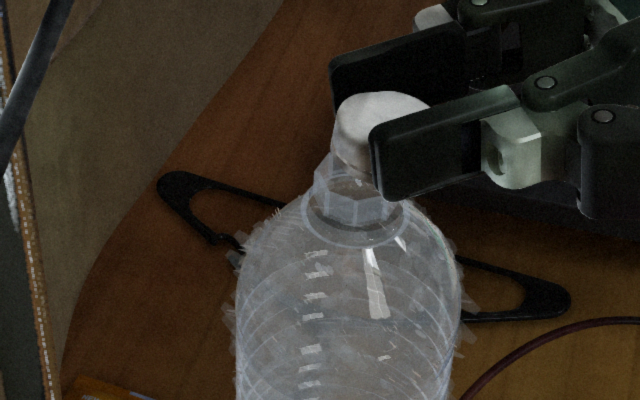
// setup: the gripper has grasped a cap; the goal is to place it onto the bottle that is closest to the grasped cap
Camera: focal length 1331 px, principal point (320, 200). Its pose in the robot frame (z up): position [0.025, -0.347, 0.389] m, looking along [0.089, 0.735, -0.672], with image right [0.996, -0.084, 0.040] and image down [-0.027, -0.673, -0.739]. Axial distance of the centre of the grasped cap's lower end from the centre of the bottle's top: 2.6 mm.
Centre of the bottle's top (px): (358, 174)
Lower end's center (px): (383, 154)
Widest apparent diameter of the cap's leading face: 107 px
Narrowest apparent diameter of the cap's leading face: 62 px
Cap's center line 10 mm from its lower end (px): (389, 123)
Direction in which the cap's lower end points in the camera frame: [-0.12, 0.78, 0.61]
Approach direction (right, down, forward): [-0.04, 0.74, 0.67]
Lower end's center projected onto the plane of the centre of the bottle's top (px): (382, 161)
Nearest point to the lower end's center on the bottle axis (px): (358, 167)

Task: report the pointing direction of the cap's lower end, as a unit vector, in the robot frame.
[-0.09, -0.06, -0.99]

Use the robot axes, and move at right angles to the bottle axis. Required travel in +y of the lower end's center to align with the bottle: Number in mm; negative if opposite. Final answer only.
-5

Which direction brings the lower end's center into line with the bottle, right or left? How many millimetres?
Left, 6 mm

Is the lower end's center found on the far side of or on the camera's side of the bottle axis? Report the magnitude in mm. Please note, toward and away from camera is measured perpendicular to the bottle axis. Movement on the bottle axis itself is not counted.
Far side, 6 mm

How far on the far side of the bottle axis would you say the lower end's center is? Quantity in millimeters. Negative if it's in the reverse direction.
6

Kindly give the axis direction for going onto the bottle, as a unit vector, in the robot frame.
[0.00, 0.00, -1.00]

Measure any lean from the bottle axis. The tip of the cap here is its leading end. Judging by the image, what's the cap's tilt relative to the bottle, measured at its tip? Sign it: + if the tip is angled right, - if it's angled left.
-4°

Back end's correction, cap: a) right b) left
b

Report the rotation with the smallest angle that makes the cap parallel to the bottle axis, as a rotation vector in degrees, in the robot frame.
[4, -5, 0]

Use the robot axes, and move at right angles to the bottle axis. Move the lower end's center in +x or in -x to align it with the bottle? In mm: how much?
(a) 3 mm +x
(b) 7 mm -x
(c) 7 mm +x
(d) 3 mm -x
b

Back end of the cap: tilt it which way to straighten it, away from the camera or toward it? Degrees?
Toward the camera, 5°

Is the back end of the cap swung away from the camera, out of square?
Yes
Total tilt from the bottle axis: 6 deg
